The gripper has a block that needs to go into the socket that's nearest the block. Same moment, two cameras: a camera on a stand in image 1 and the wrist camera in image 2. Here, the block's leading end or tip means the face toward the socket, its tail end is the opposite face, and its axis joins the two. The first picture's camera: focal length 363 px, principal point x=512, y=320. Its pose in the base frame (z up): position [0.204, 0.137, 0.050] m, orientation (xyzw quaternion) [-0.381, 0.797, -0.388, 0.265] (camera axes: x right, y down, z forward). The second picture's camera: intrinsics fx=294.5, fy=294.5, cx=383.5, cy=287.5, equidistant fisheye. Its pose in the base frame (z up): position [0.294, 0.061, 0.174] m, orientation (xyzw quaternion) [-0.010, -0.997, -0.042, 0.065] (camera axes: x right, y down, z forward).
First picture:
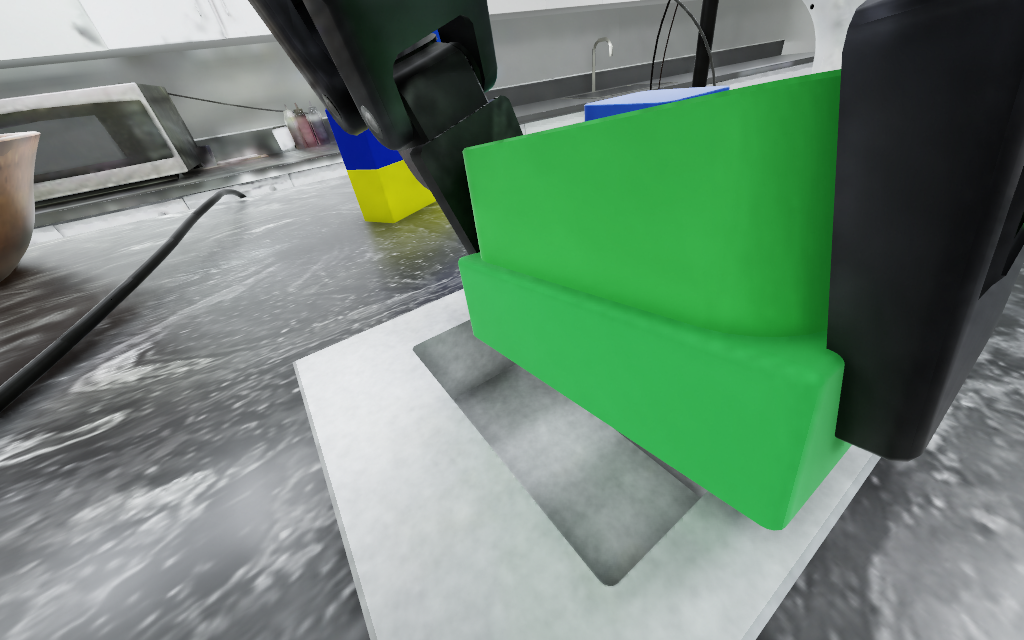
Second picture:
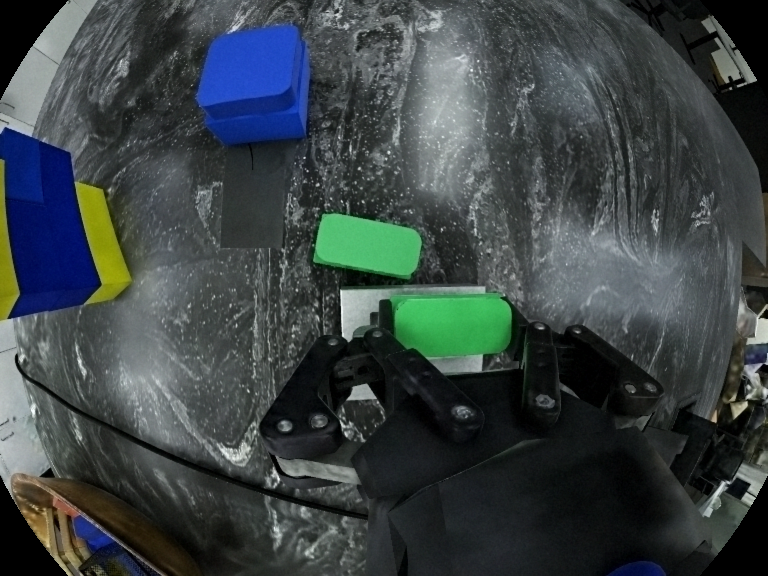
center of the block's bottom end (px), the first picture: x=625, y=358
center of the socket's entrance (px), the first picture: x=544, y=384
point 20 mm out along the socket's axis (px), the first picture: x=535, y=301
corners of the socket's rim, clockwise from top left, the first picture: x=410, y=347, x=517, y=296, x=754, y=442, x=608, y=592
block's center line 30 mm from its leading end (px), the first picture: x=623, y=185
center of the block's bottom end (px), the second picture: x=441, y=319
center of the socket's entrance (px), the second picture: x=421, y=335
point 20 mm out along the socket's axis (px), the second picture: x=430, y=344
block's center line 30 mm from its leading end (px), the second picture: x=452, y=325
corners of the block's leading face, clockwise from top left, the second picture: x=389, y=295, x=490, y=293, x=489, y=342, x=390, y=346
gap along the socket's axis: 7 mm
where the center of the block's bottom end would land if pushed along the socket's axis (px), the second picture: x=438, y=317
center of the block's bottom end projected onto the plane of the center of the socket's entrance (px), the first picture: x=623, y=386
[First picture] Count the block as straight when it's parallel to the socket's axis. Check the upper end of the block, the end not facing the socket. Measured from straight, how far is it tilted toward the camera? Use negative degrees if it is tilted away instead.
-10°
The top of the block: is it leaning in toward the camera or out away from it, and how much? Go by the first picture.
Out away from the camera, 10 degrees
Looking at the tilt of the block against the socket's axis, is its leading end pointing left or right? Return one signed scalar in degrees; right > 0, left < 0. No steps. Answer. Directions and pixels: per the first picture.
2
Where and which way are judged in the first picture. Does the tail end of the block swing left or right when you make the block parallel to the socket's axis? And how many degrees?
right, 2 deg
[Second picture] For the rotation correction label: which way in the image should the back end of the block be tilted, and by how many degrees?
Right, 8°
